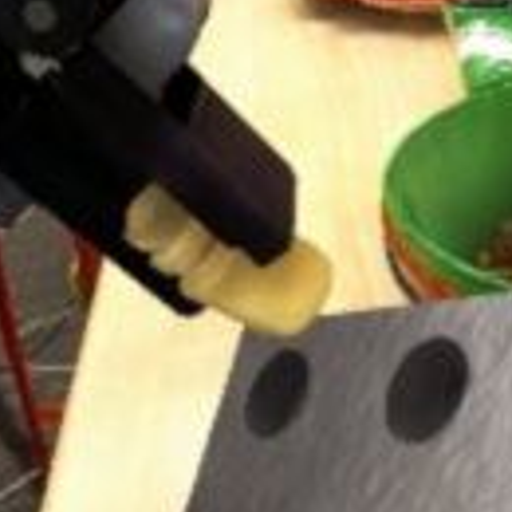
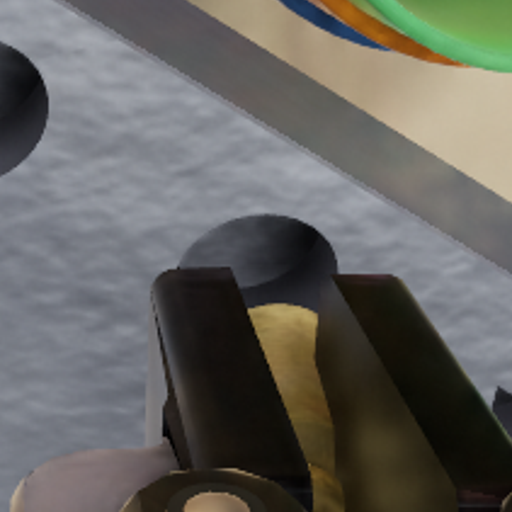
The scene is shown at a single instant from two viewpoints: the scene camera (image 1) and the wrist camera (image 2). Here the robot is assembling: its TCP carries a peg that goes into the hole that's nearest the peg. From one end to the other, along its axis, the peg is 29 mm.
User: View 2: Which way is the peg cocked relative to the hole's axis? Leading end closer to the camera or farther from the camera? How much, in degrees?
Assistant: 1° farther
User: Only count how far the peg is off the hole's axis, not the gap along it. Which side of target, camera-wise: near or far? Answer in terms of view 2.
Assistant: Near.
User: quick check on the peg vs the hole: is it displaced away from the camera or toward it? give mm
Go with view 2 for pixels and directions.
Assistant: toward the camera, 8.6 mm
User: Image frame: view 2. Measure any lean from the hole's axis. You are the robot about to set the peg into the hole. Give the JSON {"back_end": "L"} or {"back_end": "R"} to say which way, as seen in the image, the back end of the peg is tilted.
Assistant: {"back_end": "L"}
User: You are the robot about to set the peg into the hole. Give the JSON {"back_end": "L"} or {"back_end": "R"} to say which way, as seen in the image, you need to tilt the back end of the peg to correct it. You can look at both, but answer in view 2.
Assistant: {"back_end": "R"}
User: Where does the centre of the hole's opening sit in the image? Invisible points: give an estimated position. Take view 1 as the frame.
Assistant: (425, 389)
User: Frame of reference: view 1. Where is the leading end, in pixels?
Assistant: (305, 295)
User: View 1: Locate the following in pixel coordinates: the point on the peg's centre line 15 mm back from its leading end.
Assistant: (223, 252)
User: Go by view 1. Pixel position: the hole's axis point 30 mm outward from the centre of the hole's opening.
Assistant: (282, 307)
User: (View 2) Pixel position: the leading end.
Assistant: (268, 358)
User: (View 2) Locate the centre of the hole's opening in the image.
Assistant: (254, 284)
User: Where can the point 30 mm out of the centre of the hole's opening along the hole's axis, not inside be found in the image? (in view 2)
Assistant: (291, 494)
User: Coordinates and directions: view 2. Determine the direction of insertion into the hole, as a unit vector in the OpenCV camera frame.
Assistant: [0.01, -0.47, 0.88]
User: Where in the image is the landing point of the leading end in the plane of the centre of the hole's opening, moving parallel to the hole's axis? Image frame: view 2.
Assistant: (243, 214)
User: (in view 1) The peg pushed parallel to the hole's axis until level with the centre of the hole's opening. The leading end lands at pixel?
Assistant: (404, 354)
